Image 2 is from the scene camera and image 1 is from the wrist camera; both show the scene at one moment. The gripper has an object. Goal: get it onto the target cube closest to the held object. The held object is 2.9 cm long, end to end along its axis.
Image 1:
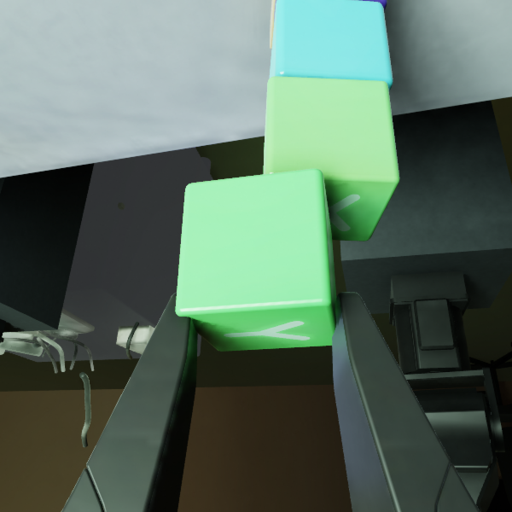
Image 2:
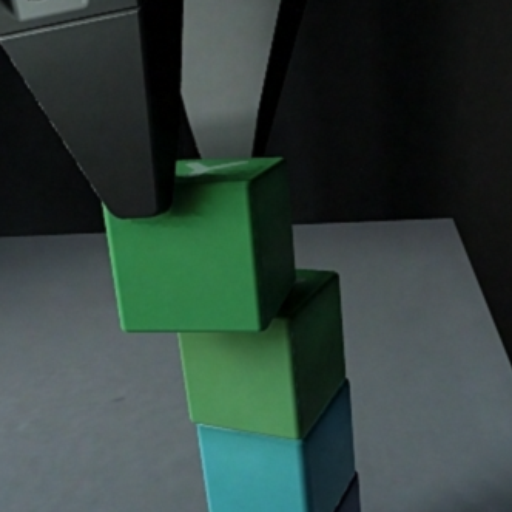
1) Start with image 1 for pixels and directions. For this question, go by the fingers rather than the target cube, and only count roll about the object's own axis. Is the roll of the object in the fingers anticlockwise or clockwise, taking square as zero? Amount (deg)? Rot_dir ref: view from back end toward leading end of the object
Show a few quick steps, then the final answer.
Across its leading end, its midline runs from (204, 216) to (327, 203)
Square in the fingers, that would run from (201, 209) to (327, 210)
So it's rolled about 13° anticlockwise
Answer: Anticlockwise, 13 deg
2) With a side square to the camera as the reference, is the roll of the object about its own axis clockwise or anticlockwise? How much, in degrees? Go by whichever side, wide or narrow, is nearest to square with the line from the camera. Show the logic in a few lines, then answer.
Across its leading end, its midline runs from (204, 216) to (327, 203)
Square to the camera, that would run from (202, 210) to (327, 209)
So it's rolled about 11° anticlockwise
Answer: Anticlockwise, 11 deg
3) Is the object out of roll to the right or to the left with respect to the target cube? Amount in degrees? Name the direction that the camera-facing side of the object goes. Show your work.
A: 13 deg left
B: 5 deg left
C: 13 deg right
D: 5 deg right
Across its leading end, its midline runs from (204, 216) to (327, 203)
Matched to the target cube, that would run from (201, 209) to (327, 210)
So it's rolled about 13° to the left
Answer: A
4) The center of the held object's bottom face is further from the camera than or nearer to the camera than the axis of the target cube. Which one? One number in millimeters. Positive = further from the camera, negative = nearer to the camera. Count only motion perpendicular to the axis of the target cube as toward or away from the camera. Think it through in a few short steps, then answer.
Image 1: leading end at (264, 210), target cube at (323, 213)
Image 2: leading end at (216, 305), target cube at (260, 287)
Let g be the gap along the axis, d the offset away from image 1's camera, and s the offset to the right in image 1
s ≈ -14.0 mm
In image 1 it looks -1.4 mm out along the axis: 0.86 g + 0.51 d + 0.04 s = -1.4
In image 2 it looks -9.6 mm across the axis (right is positive): 0.91 d + 0.41 s = -9.6
Solving: g = 1.5 mm, d = -4.2 mm
Answer: -4.2
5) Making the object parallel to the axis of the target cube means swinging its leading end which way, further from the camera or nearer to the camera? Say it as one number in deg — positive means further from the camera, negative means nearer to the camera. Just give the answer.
0
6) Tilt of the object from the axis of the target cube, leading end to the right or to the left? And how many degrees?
Left, 1 deg
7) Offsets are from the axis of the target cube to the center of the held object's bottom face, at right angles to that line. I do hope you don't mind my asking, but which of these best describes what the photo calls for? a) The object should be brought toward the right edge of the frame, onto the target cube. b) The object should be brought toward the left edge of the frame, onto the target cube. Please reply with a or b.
a
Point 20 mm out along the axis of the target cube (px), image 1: (326, 290)
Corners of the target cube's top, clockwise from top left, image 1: (264, 174), (402, 180), (370, 243), (261, 239)
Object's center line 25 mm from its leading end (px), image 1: (265, 312)
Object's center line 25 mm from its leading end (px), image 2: (204, 190)
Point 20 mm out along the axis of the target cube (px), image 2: (252, 204)
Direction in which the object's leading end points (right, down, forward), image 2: [0.04, 0.97, 0.24]
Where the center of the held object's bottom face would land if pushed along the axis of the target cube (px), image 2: (217, 311)
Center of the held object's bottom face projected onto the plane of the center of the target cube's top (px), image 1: (264, 204)
